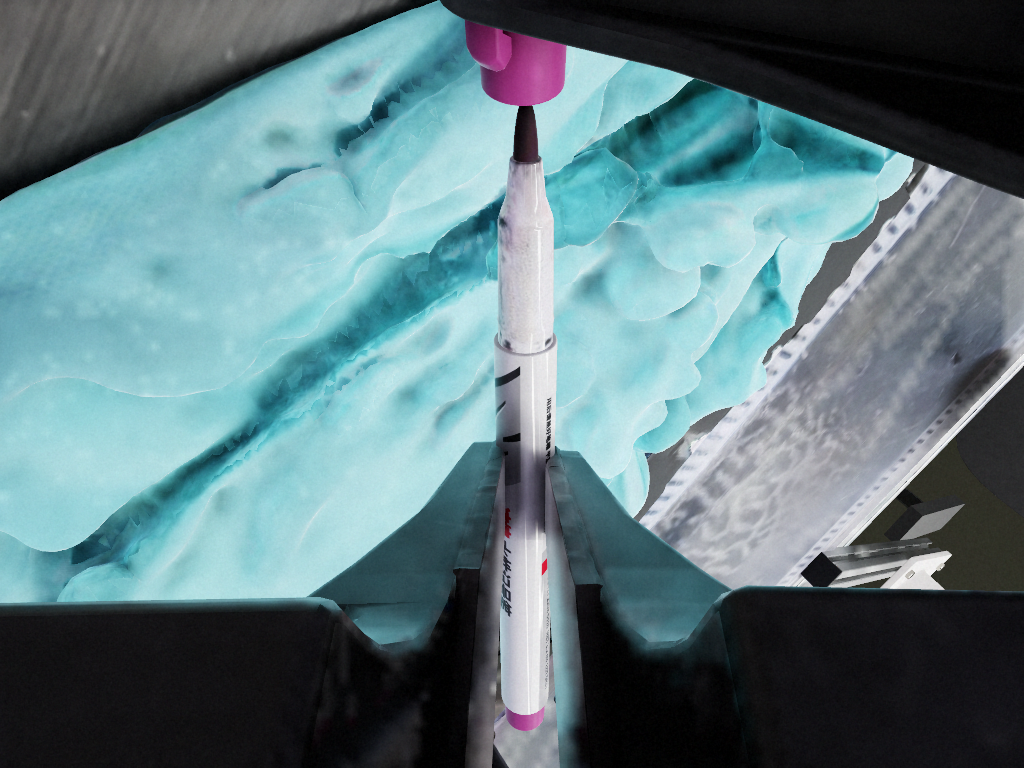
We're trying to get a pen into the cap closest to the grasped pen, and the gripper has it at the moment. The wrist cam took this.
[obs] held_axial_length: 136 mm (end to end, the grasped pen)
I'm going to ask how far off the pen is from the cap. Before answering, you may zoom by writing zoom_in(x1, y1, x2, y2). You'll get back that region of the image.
zoom_in(360, 40, 660, 340)
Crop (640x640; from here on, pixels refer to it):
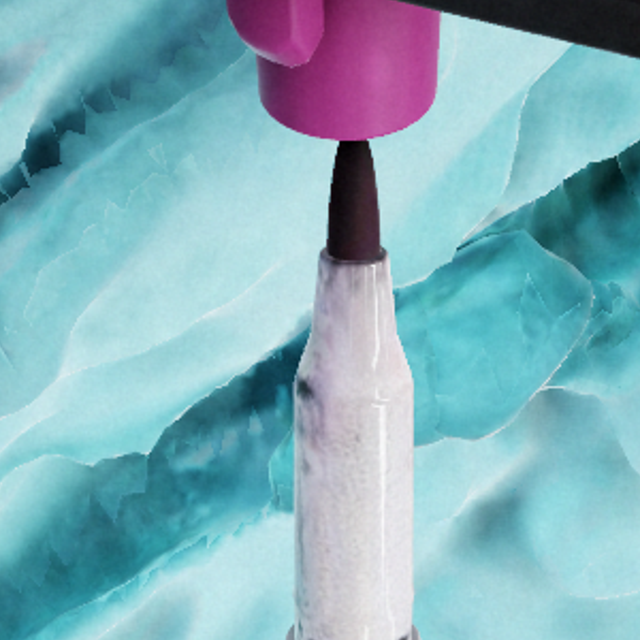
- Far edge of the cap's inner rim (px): (347, 53)
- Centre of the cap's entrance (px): (347, 93)
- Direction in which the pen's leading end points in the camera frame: [-0.01, -0.82, -0.57]
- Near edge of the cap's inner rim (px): (347, 135)
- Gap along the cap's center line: 3 mm
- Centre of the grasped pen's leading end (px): (353, 134)

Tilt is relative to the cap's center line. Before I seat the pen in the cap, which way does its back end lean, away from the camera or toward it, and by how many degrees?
Toward the camera, by 16 degrees.
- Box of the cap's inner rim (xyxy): [272, 54, 422, 135]
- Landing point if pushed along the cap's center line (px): (353, 94)
